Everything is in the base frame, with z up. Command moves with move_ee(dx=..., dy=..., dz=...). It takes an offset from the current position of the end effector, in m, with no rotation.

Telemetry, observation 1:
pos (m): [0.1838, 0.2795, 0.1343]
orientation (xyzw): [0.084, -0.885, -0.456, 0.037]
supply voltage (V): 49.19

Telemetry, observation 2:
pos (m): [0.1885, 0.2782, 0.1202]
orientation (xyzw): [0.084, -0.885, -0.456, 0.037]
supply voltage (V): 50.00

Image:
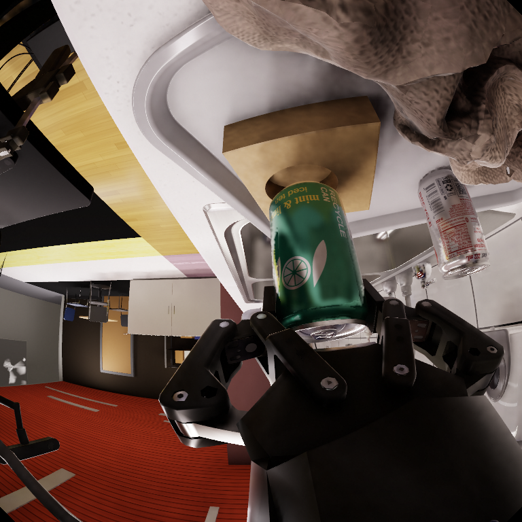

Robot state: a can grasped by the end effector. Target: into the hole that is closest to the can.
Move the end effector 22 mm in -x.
move_ee(dx=-0.0220, dy=0.0000, dz=0.0000)
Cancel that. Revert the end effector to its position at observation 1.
move_ee(dx=-0.0047, dy=0.0013, dz=0.0141)
